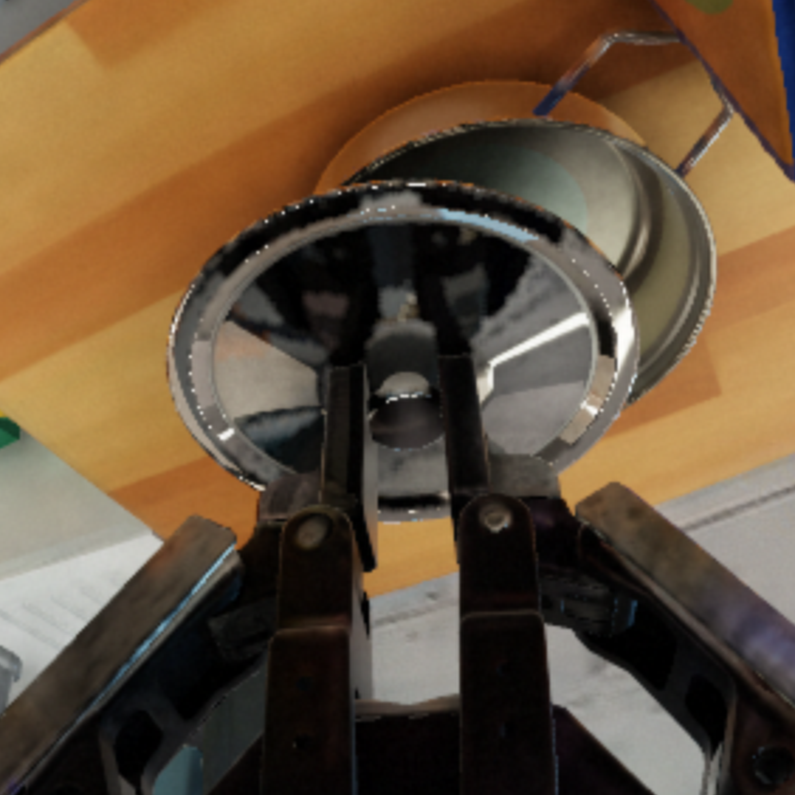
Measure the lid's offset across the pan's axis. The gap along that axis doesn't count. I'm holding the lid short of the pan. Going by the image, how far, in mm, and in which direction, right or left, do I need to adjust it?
23 mm, right
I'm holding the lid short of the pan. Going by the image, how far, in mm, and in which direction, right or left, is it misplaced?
23 mm, left
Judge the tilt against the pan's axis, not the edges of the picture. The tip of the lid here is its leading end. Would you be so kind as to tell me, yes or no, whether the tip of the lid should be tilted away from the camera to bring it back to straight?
No
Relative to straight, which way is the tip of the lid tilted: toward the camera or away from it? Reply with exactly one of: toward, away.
away
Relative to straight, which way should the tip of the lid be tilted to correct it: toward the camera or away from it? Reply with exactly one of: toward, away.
toward
